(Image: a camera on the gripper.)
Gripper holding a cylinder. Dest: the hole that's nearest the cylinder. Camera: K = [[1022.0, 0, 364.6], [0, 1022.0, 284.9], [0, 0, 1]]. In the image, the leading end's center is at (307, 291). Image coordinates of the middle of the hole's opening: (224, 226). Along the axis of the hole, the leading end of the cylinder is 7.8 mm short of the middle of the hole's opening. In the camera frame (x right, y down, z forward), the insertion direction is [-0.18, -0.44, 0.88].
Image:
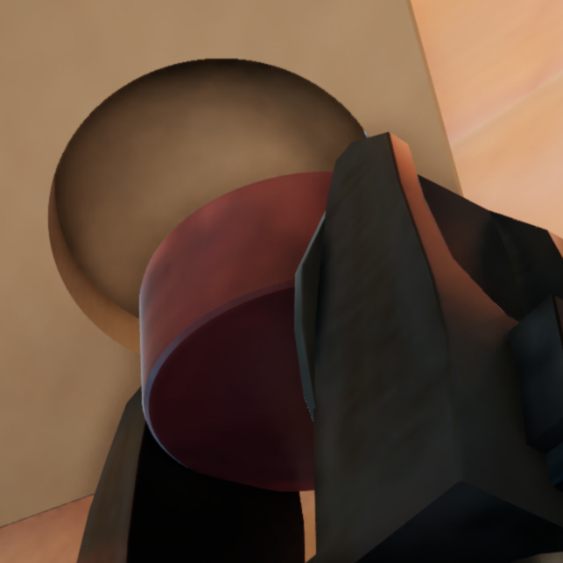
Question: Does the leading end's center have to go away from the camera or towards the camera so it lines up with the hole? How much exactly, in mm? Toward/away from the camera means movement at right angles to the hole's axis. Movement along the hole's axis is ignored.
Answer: 7.6 mm towards

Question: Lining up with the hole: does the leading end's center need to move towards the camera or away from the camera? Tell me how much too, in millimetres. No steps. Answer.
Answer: 7.6 mm towards

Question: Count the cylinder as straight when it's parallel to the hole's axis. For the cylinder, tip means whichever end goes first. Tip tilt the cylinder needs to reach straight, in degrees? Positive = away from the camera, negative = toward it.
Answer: +21°

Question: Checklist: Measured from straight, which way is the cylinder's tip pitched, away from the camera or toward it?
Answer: The tip is pitched 21° toward the camera.

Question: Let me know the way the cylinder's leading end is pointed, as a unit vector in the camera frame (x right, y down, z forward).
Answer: [-0.17, -0.74, 0.66]

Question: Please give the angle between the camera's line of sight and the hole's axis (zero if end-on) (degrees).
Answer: 23

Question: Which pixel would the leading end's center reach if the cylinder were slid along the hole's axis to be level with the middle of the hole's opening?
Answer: (299, 264)

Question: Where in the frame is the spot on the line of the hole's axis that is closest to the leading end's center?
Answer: (228, 252)
